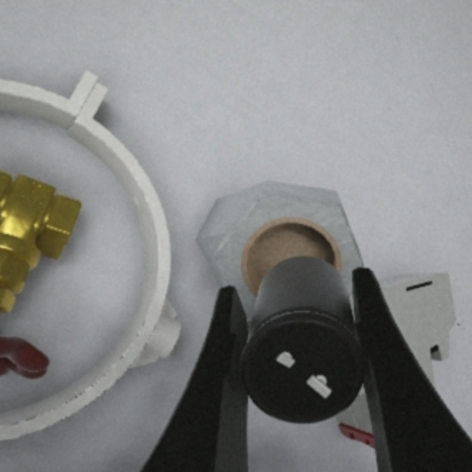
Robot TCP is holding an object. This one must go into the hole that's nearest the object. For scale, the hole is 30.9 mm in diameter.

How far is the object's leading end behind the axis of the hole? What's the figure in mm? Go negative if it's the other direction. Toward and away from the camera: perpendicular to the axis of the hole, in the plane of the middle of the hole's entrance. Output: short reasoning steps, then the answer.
Leading end at (303, 296), hole at (291, 265)
Gap along the axis ≈ 18.7 mm
Pushed straight in, it lands at (303, 274)
Its miss has a component of 7.9 px away from the viewer
Scale that way ≈ 2.71 px/mm
Offset = 7.9 / 2.71 = 2.9 mm
Final answer: +2.9
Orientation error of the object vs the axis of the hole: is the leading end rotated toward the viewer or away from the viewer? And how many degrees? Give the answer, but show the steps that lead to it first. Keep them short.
If it were straight, the object would be seen about 24° from end-on
It's seen about 23° from end-on
Its rear end leans 24 - 23 = 1° toward the viewer, so its leading end points away from the viewer
Final answer: Away, 1°
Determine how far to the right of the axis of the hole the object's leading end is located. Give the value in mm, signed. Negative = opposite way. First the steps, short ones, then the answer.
Leading end at (303, 296), hole at (291, 265)
Gap along the axis ≈ 18.7 mm
Pushed straight in, it lands at (303, 274)
Its miss has a component of 12.6 px to the right
Scale that way ≈ 2.89 px/mm
Offset = 12.6 / 2.89 = 4.4 mm
Final answer: +4.4
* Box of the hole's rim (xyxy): [246, 222, 335, 306]
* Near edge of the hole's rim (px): (293, 222)
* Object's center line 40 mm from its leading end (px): (302, 364)
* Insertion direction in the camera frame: [0.02, -0.30, 0.95]
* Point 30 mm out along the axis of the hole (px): (288, 302)
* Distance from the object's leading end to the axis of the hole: 5.2 mm
